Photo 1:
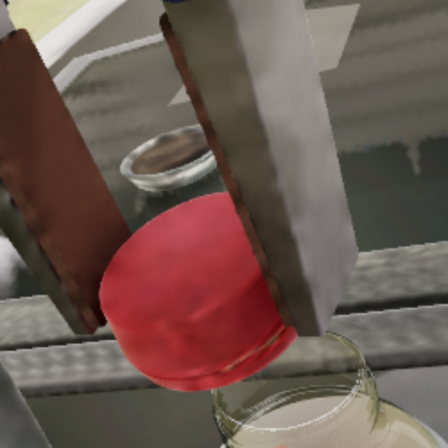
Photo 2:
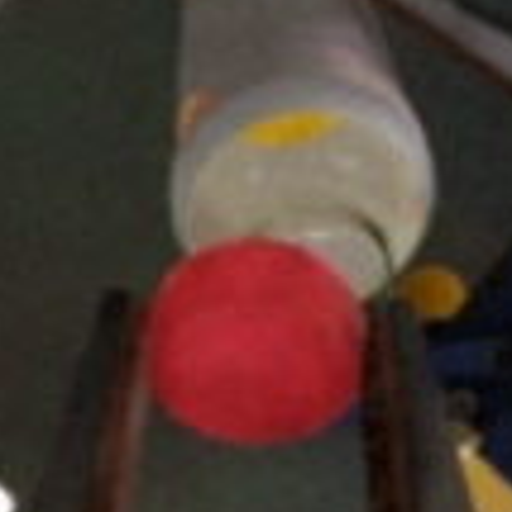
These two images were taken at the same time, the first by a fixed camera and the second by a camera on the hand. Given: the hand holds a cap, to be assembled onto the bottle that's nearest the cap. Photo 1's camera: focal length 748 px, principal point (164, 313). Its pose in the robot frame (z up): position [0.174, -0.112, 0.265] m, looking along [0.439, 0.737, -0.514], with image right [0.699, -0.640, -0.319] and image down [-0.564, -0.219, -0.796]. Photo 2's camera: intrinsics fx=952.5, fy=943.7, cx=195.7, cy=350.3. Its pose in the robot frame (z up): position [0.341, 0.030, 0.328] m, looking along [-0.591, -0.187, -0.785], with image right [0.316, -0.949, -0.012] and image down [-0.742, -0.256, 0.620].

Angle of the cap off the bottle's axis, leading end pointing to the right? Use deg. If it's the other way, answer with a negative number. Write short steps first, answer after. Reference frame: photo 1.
Leading end at (223, 320)
10 mm back along its center line: (203, 284)
If it were straight, that would be at (208, 278)
The difference has a component of 7.0 px to the left
At about 5.32 px/mm, that's 7.0 / 5.32 = 1.3 mm
Its back end leans asin(1.3 / 10) = 7° that way, so its leading end points to the right
=> 7
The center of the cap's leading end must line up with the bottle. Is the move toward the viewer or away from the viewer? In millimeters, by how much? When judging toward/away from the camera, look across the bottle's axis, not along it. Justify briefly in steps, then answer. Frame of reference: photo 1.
Photo 1: leading end at (223, 320), bottle at (286, 377)
Photo 2: leading end at (256, 310), bottle at (316, 295)
Let g be the gap along the axis, d the offset away from photo 1's camera, and s the offset to the right in photo 1
s ≈ -8.0 mm
In photo 1 it looks 14.0 mm out along the axis: 0.78 g + 0.62 d + 0.02 s = 14.0
In photo 2 it looks 1.0 mm out along the axis: 0.58 g - 0.75 d - 0.32 s = 1.0
Solving: g = 10.2 mm, d = 10.0 mm
=> Toward, 10.0 mm
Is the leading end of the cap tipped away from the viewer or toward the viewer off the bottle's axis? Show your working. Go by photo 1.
If it were straight, the cap would be seen about 57° from end-on
It's seen about 52° from end-on
Its back end leans 57 - 52 = 5° toward the viewer, so its leading end points away from the viewer
=> Away
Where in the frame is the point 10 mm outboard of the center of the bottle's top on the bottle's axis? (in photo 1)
(273, 336)
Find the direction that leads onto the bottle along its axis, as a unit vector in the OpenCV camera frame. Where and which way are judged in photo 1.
[0.32, 0.80, 0.51]
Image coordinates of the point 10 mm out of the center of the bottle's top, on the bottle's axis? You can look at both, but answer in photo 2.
(320, 325)
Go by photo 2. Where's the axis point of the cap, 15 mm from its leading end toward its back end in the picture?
(254, 370)
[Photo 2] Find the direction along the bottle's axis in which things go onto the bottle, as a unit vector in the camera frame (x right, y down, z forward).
[0.01, -0.62, 0.78]
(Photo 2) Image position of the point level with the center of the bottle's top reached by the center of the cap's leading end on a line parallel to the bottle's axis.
(254, 279)
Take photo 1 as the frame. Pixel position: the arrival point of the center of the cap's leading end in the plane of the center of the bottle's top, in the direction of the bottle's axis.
(237, 360)
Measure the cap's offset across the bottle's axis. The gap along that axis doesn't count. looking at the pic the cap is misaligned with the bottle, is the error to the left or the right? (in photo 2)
to the left
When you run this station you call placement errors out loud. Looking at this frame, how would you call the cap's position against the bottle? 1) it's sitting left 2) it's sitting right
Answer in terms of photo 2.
1
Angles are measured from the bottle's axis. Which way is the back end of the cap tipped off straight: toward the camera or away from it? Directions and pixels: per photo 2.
The back end is tipped away from the camera.
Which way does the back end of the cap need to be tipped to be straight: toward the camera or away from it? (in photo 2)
The back end needs to be tipped toward the camera.
